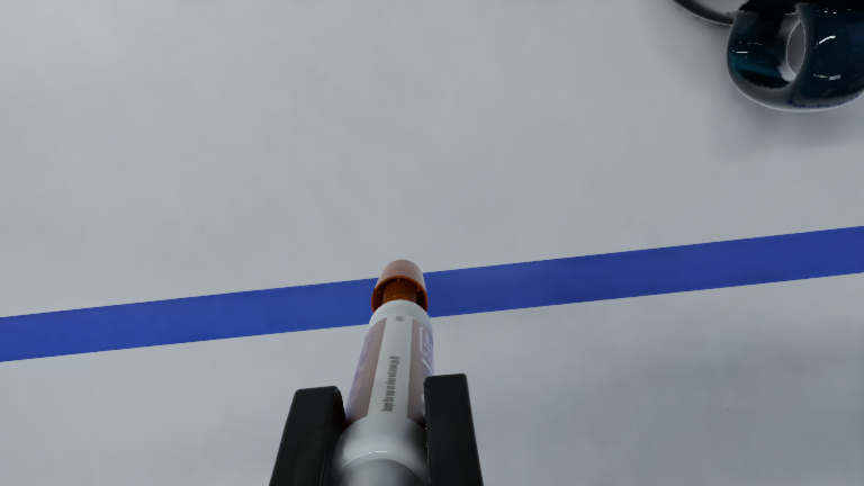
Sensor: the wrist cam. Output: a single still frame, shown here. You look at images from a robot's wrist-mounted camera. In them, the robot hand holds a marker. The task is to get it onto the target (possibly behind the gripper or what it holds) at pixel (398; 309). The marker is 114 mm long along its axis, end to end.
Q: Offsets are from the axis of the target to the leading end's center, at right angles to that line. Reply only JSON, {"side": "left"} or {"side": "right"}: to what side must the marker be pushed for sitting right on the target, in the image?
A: {"side": "left"}
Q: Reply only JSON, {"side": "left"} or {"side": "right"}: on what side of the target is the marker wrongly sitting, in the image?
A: {"side": "right"}
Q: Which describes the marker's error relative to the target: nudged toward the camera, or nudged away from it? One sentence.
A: It's nudged toward the camera.
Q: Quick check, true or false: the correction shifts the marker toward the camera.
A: False
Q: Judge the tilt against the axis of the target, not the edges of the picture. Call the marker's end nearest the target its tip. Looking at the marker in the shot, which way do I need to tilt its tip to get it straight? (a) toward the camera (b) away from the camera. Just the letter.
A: a
